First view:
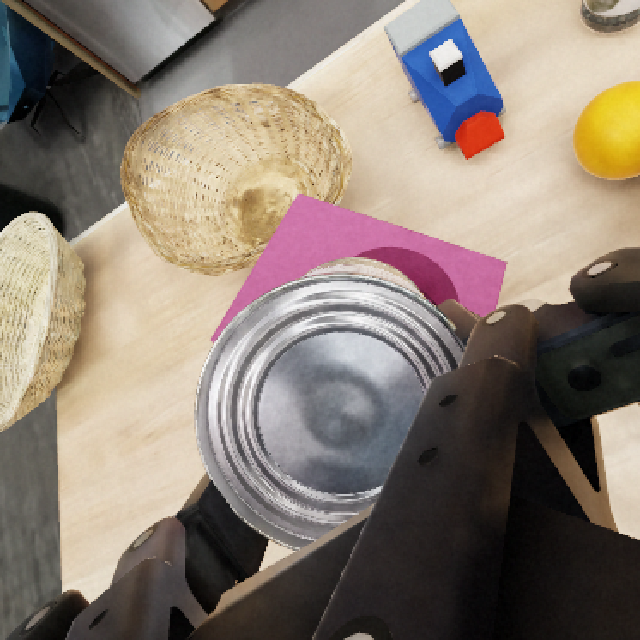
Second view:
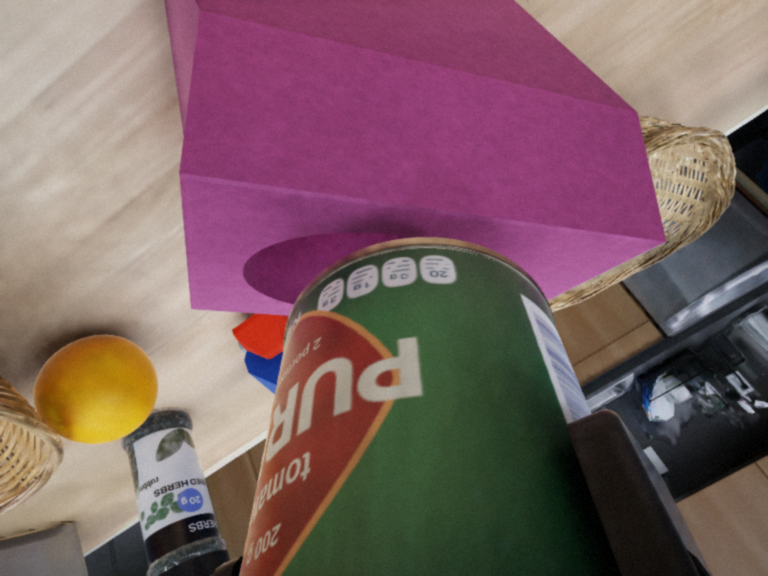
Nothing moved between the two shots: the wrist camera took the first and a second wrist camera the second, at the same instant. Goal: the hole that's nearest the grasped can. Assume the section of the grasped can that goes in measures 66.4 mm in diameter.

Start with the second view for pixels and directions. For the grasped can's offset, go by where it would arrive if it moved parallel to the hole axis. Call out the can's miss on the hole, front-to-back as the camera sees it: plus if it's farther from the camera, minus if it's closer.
-27.9 mm
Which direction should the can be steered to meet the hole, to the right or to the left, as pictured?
It should be steered to the left.
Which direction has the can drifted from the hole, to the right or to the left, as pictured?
It has drifted to the right.
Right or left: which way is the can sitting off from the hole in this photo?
right
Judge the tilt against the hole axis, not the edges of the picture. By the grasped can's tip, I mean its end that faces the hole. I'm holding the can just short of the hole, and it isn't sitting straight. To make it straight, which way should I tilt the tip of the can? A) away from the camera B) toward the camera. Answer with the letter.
B
